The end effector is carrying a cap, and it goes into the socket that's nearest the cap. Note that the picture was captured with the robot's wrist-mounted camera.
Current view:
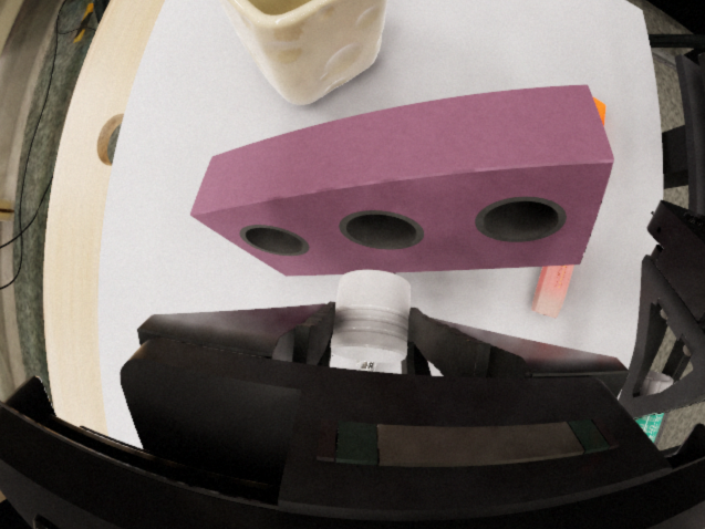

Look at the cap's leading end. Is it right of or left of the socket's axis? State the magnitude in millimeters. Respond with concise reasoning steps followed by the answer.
Leading end at [374, 285], socket at [381, 232]
Gap along the axis ≈ 20.5 mm
Pushed straight in, it lands at [380, 232]
Its miss has a component of 0.4 px left
Scale that way ≈ 2.69 px/mm
Offset = 0.4 / 2.69 = 0.1 mm
=> 0.1 mm left
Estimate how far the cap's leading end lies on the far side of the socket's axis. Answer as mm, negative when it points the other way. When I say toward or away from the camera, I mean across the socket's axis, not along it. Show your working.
Leading end at [374, 285], socket at [381, 232]
Gap along the axis ≈ 20.5 mm
Pushed straight in, it lands at [380, 232]
Its miss has a component of 0.9 px farther from the camera
Scale that way ≈ 1.19 px/mm
Offset = 0.9 / 1.19 = 0.8 mm
=> 0.8
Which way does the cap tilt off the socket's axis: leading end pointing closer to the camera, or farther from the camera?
farther
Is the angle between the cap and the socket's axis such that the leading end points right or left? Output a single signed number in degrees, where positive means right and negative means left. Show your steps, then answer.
Leading end at [374, 285]
20 mm back along its center line: [369, 340]
If it were straight, that would be at [368, 341]
The difference has a component of 0.8 px right
At about 3.0 px/mm, that's 0.8 / 3.0 = 0.3 mm
Its rear end leans asin(0.3 / 20) = 1° that way, so its leading end points left
=> -1
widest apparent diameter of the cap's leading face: 71 px
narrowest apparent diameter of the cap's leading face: 28 px
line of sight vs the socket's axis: 64 deg
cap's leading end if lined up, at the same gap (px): [375, 284]
